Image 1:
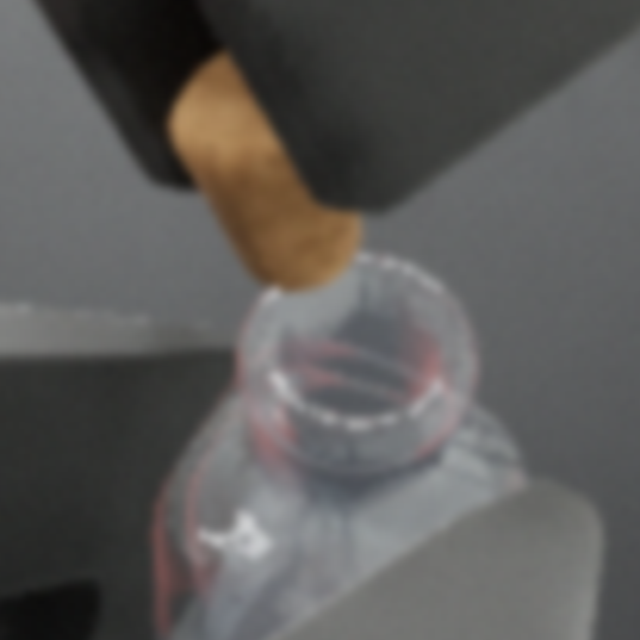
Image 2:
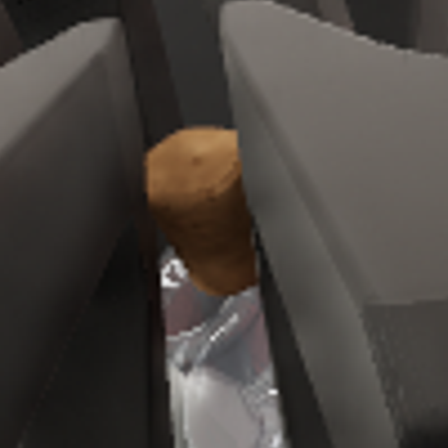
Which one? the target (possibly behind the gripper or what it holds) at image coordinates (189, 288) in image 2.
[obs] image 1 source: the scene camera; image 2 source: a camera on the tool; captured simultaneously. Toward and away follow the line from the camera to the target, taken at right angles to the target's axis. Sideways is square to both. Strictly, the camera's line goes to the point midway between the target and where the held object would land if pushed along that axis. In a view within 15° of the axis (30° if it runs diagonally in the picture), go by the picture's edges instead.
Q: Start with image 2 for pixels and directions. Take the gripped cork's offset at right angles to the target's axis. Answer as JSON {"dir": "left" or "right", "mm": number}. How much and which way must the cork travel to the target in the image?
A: {"dir": "left", "mm": 3}

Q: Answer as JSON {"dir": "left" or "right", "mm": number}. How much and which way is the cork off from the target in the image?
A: {"dir": "right", "mm": 3}

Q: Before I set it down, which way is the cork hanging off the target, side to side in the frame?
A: Right

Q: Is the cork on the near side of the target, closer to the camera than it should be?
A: Yes

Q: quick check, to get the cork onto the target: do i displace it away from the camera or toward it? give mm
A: away from the camera, 3 mm

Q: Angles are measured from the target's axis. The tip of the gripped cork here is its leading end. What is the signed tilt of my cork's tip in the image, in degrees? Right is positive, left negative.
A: -13°

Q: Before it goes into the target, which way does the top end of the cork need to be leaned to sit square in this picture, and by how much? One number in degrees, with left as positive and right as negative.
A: 13°
